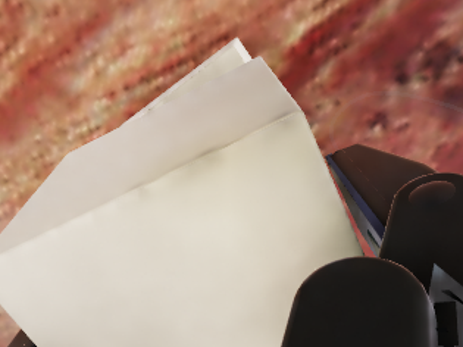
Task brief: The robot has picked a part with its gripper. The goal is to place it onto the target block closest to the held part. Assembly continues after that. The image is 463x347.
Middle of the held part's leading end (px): (210, 195)
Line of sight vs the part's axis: 24.0°

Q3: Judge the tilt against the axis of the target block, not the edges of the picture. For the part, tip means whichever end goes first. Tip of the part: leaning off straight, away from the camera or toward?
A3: Toward
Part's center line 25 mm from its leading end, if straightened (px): (203, 231)
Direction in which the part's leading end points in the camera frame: [-0.03, -0.42, 0.91]

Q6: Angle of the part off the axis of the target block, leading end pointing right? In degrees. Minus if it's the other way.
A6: -4.0
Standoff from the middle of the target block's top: 8.4 mm

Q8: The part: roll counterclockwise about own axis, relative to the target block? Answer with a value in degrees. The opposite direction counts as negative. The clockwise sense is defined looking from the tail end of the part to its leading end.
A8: -9.7

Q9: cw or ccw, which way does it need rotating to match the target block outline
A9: ccw
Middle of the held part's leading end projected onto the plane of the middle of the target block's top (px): (211, 186)
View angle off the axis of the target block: 20.0°
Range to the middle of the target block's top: 14.6 cm
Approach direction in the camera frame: [0.03, -0.37, 0.93]
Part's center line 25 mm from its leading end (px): (209, 236)
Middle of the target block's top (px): (212, 186)
